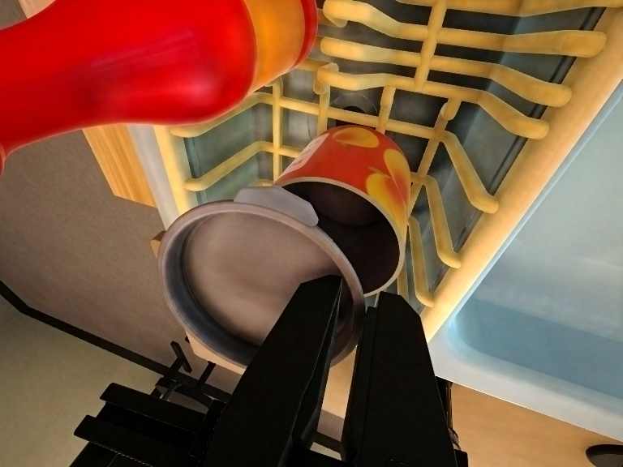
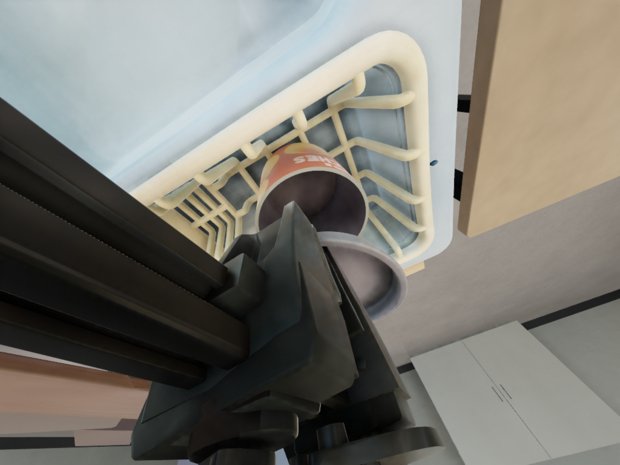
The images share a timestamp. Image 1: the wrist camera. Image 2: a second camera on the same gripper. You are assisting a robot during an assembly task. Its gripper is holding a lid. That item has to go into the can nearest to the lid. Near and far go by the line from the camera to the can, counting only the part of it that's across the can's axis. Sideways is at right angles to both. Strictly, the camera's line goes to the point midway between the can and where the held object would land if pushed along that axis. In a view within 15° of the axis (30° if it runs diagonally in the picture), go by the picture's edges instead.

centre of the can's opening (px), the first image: (322, 247)
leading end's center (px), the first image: (265, 286)
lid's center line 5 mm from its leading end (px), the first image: (259, 296)
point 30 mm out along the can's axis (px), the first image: (295, 306)
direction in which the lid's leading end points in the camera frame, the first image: [0.22, -0.45, 0.87]
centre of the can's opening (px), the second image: (314, 224)
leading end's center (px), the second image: (327, 280)
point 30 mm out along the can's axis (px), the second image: (326, 263)
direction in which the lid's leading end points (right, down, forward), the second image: [0.07, -0.63, 0.77]
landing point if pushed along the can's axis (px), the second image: (315, 240)
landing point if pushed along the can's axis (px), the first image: (297, 231)
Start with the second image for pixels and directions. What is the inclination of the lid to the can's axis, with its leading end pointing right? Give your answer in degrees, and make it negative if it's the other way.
14
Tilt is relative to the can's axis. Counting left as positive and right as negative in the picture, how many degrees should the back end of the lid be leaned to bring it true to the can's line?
-14°
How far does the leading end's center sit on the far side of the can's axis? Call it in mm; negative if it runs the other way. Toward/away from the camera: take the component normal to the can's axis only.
11.9
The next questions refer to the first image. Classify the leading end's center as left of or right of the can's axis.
left
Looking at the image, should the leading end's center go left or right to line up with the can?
right
